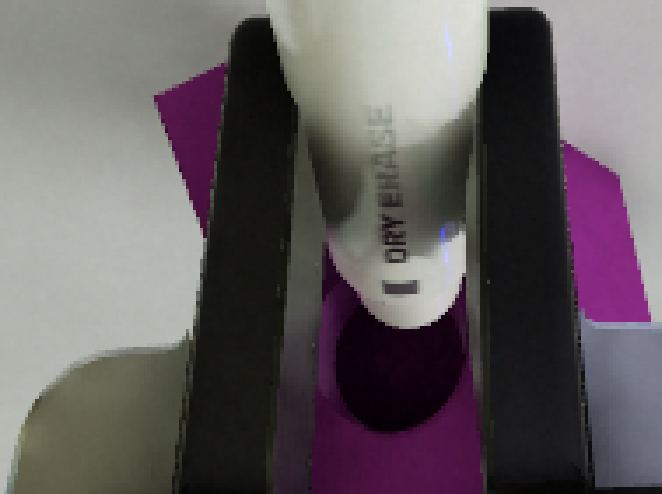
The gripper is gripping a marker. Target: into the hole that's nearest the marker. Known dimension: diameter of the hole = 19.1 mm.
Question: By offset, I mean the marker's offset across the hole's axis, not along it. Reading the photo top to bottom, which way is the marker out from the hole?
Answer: Toward the top
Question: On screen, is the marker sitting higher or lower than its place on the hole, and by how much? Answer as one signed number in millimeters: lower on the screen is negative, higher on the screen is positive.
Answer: +7 mm
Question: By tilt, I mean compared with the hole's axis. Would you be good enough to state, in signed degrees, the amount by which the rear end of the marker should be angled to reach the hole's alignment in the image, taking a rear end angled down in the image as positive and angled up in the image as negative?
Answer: +13°
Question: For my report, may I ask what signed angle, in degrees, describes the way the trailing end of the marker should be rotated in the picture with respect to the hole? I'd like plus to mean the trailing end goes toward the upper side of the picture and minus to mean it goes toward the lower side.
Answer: -13°
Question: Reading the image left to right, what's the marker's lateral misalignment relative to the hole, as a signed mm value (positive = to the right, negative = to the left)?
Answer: +2 mm
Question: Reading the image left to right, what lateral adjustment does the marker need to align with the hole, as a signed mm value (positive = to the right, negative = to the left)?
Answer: -2 mm
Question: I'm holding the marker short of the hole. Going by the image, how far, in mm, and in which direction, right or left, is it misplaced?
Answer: 2 mm, right
